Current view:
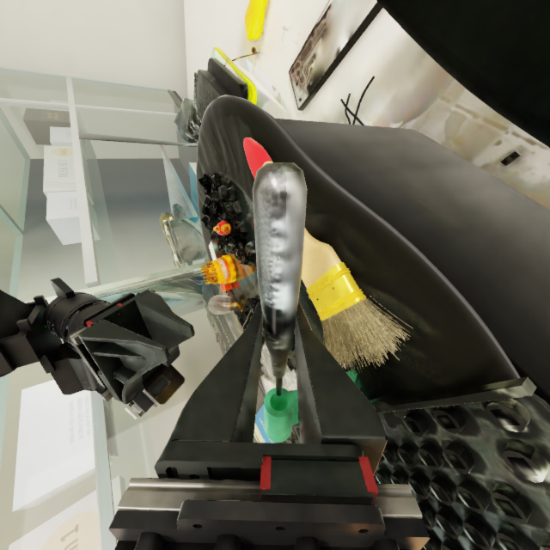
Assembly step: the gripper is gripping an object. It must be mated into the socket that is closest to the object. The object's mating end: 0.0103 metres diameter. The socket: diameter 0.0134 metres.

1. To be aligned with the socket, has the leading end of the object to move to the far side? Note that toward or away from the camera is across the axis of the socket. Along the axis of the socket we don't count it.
No

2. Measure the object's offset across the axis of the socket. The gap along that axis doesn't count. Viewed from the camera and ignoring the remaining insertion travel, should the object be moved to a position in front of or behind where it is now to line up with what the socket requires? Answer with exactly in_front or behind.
in_front

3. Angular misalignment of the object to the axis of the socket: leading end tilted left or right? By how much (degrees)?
Right, 1°

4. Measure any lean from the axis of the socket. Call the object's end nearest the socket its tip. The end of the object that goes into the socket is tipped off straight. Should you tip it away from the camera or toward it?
away

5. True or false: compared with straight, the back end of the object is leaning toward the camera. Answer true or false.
false
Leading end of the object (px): (279, 393)
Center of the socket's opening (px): (278, 401)
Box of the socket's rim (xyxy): [269, 392, 287, 410]
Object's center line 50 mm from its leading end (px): (279, 343)
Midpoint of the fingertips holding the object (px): (279, 319)
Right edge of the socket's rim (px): (287, 401)
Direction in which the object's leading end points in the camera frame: [0.01, 0.89, 0.46]
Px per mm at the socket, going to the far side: 1.4
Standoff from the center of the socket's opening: 2.9 mm
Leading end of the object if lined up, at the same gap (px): (278, 399)
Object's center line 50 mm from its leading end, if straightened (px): (279, 346)
